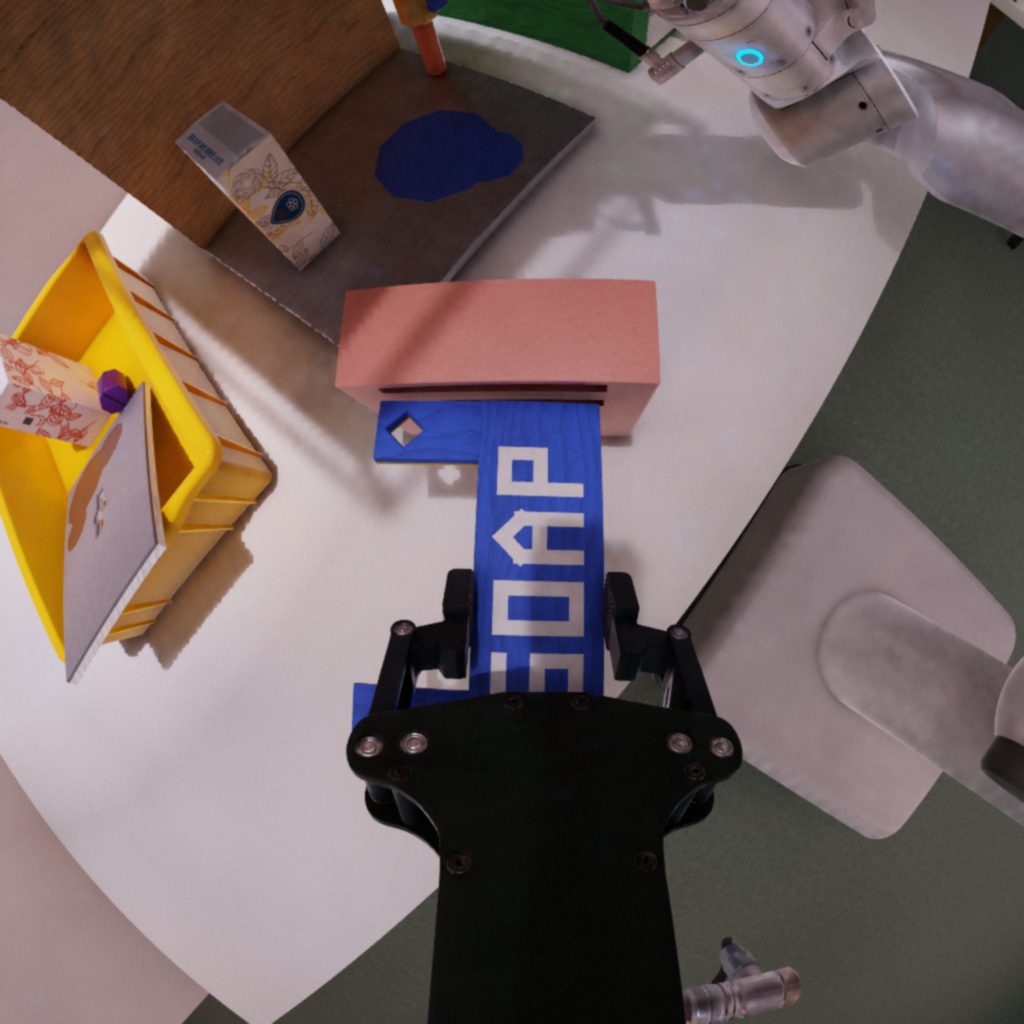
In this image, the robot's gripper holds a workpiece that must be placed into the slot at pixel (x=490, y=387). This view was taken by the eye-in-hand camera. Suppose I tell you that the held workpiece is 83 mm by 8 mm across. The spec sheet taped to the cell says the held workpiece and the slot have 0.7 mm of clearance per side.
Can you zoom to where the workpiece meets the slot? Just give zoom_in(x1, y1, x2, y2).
zoom_in(260, 230, 750, 720)
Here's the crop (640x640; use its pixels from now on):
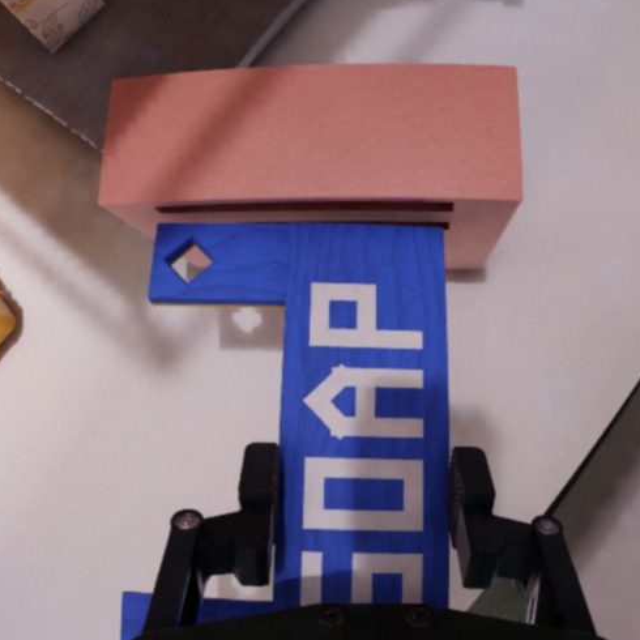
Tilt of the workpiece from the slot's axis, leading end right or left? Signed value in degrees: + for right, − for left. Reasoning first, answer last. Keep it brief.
Leading end at (299, 228)
50 mm back along its center line: (291, 396)
If it were straight, that would be at (293, 401)
The difference has a component of 2.6 px left
At about 3.64 px/mm, that's 2.6 / 3.64 = 0.7 mm
Its rear end leans asin(0.7 / 50) = 1° that way, so its leading end points right
Final answer: 1
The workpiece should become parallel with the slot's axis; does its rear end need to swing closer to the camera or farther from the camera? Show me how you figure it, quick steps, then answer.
If it were straight, the workpiece would be seen about 76° from end-on
It's seen about 62° from end-on
Its rear end leans 76 - 62 = 14° closer to the camera, so its leading end points farther from the camera
Final answer: Farther
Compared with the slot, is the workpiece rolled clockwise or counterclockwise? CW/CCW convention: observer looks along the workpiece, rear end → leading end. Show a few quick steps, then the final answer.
Across its leading end, its midline runs from (160, 227) to (440, 233)
Matched to the slot, that would run from (164, 234) to (442, 226)
So it's rolled about 6° clockwise
Final answer: Clockwise
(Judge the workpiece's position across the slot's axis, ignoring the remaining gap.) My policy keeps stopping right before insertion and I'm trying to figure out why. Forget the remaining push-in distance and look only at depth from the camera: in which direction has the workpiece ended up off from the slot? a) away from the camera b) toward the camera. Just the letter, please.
a
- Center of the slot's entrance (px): (300, 206)
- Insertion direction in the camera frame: [0.03, -1.00, 0.04]
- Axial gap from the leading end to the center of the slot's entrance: 3.8 mm
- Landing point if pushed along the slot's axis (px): (299, 215)
